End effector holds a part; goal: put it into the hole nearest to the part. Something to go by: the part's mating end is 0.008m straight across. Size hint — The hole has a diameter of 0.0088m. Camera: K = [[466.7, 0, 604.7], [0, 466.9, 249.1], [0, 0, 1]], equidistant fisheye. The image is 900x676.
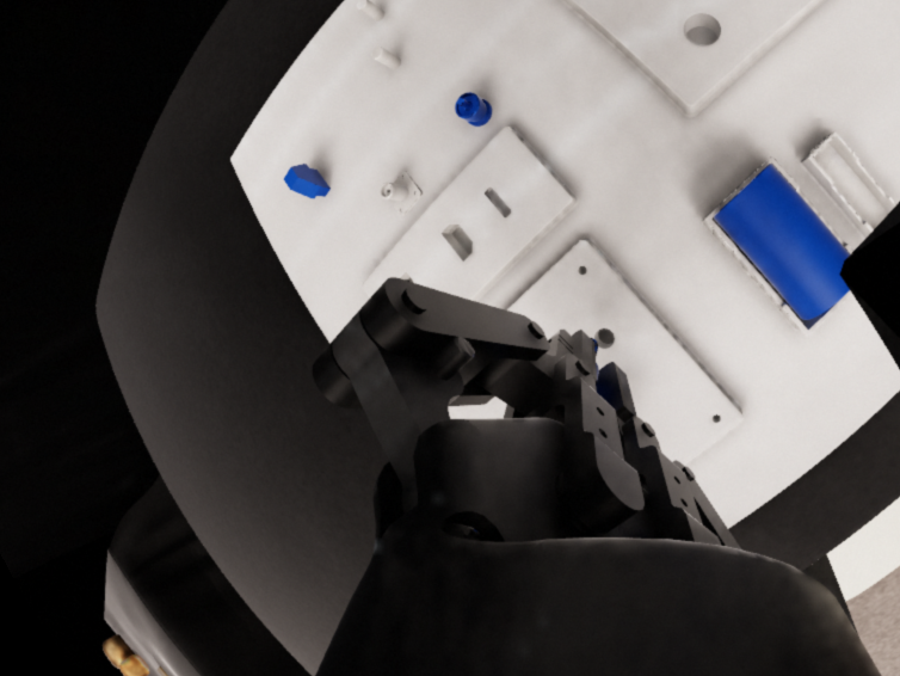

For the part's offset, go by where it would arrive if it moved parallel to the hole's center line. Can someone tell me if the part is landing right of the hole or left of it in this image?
It's landing left of it.

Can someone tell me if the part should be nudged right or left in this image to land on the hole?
It should be nudged right.
